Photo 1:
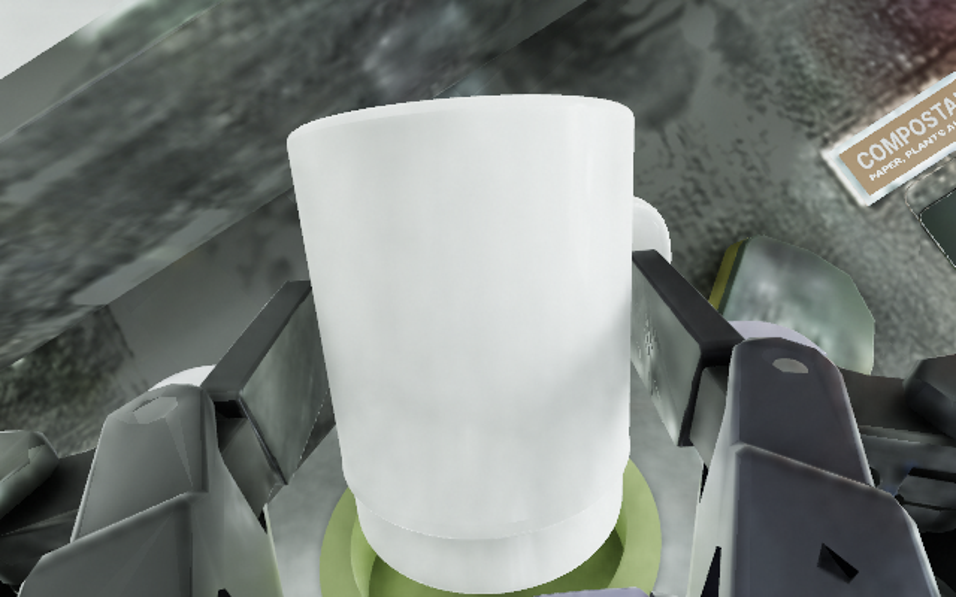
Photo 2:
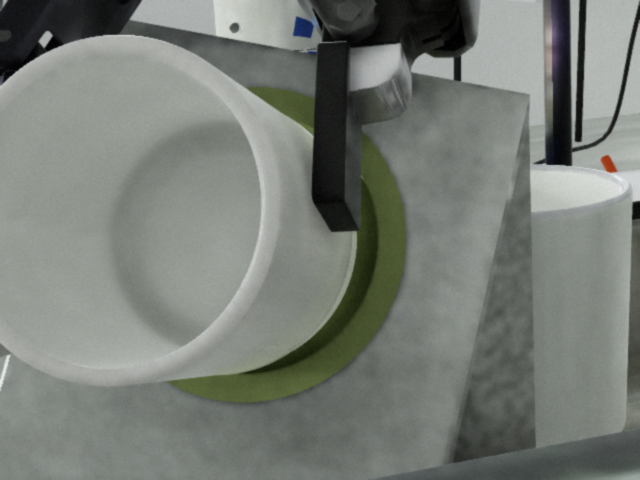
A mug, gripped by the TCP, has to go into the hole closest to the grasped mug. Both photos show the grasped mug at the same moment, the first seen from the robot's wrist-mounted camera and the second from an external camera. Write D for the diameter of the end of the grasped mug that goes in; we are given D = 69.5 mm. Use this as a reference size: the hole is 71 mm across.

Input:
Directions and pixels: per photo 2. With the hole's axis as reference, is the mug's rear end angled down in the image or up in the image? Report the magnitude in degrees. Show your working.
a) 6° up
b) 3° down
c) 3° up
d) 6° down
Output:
Leading end at [234, 240]
50 mm back along its center line: [169, 224]
If it were straight, that would be at [184, 201]
The difference has a component of 21.8 px down in the image
At about 4.39 px/mm, that's 21.8 / 4.39 = 5.0 mm
Its rear end leans asin(5.0 / 50) = 6° that way, so its leading end points up in the image
=> d
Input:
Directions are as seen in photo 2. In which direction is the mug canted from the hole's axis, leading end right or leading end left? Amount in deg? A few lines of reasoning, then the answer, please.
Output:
Leading end at [234, 240]
50 mm back along its center line: [169, 224]
If it were straight, that would be at [184, 201]
The difference has a component of 14.4 px left
At about 4.34 px/mm, that's 14.4 / 4.34 = 3.3 mm
Its rear end leans asin(3.3 / 50) = 4° that way, so its leading end points right
=> Right, 4°
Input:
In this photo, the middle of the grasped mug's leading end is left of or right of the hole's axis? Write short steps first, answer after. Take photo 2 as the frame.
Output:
Leading end at [234, 240], hole at [246, 241]
Gap along the axis ≈ 6.5 mm
Pushed straight in, it lands at [240, 244]
Its miss has a component of 6.1 px left
Scale that way ≈ 3.65 px/mm
Offset = 6.1 / 3.65 = 1.7 mm
=> Left
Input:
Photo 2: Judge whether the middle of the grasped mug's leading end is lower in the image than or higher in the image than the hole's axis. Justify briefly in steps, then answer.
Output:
Leading end at [234, 240], hole at [246, 241]
Gap along the axis ≈ 6.5 mm
Pushed straight in, it lands at [240, 244]
Its miss has a component of 3.2 px down in the image
Scale that way ≈ 3.67 px/mm
Offset = 3.2 / 3.67 = 0.9 mm
=> Lower
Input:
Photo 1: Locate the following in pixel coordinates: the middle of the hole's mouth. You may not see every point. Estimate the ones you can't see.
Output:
[485, 503]
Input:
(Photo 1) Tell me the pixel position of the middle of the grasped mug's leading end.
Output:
[488, 481]
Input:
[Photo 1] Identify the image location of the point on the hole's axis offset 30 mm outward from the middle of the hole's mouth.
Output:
[469, 409]
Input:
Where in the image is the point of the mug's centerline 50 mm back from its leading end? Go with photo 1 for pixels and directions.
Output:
[474, 297]
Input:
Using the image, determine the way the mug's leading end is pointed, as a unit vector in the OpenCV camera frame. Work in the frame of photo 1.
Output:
[0.07, 0.97, 0.25]
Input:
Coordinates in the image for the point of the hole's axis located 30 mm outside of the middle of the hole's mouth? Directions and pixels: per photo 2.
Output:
[219, 219]
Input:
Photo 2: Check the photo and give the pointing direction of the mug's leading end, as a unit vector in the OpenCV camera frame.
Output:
[0.22, 0.07, 0.97]
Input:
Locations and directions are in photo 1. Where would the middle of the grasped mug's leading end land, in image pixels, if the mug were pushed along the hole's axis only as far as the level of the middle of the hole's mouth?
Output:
[491, 500]
